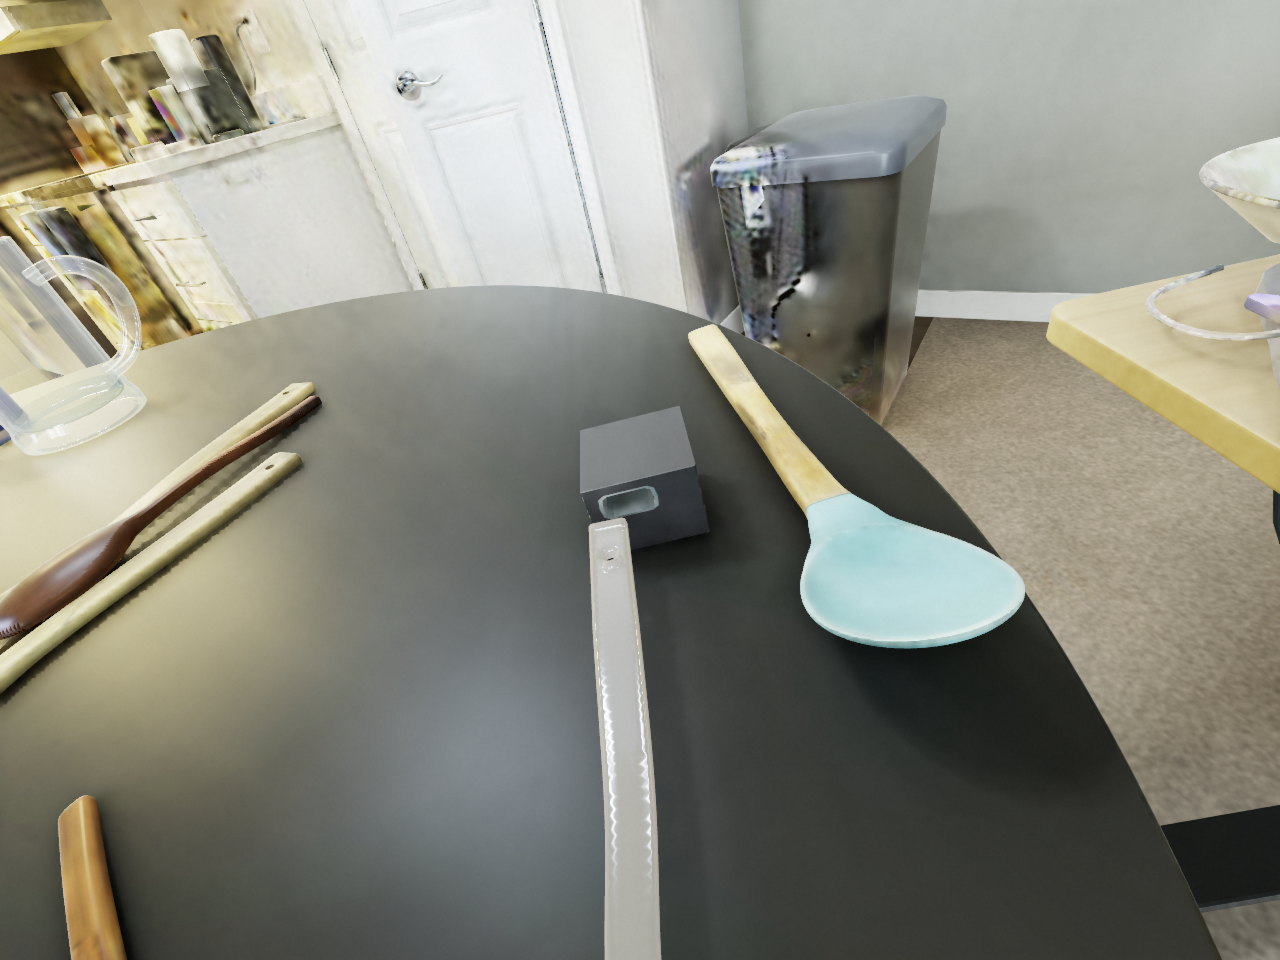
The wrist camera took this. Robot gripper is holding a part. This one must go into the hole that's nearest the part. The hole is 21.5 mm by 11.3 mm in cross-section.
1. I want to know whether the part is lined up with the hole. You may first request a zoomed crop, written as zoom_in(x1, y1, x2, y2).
zoom_in(520, 470, 680, 630)
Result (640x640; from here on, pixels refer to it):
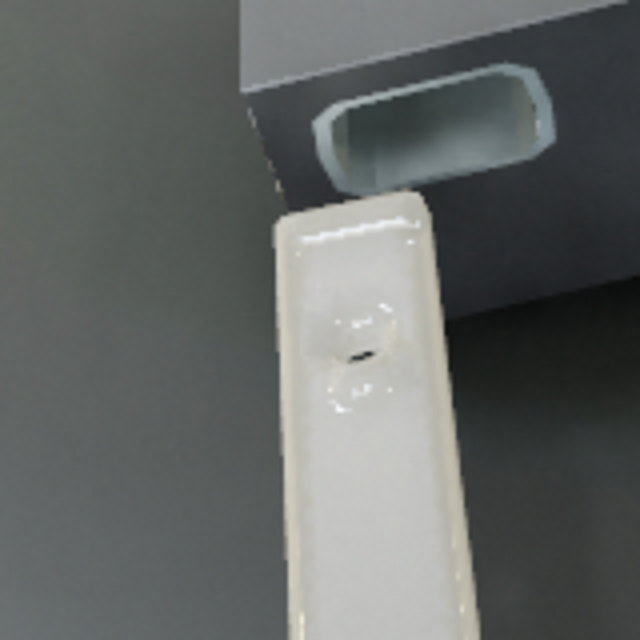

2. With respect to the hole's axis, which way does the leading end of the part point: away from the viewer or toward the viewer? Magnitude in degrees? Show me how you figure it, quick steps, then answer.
If it were straight, the part would be seen about 41° from end-on
It's seen about 42° from end-on
Its back end leans 42 - 41 = 1° away from the viewer, so its leading end points toward the viewer
Answer: Toward, 1 degree

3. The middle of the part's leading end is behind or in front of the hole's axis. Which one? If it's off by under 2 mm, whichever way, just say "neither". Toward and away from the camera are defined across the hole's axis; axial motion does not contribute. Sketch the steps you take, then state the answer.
Leading end at (351, 215), hole at (435, 131)
Gap along the axis ≈ 7.4 mm
Pushed straight in, it lands at (348, 168)
Its miss has a component of 29.9 px away from the viewer
Scale that way ≈ 7.52 px/mm
Offset = 29.9 / 7.52 = 4.0 mm
Answer: Behind

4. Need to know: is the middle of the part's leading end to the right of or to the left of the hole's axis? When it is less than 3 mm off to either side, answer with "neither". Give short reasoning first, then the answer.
Leading end at (351, 215), hole at (435, 131)
Gap along the axis ≈ 7.4 mm
Pushed straight in, it lands at (348, 168)
Its miss has a component of 89.1 px to the left
Scale that way ≈ 9.68 px/mm
Offset = 89.1 / 9.68 = 9.2 mm
Answer: Left
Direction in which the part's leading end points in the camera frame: [-0.09, -0.61, 0.78]
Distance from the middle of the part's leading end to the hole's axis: 10.0 mm
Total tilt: 2 degrees
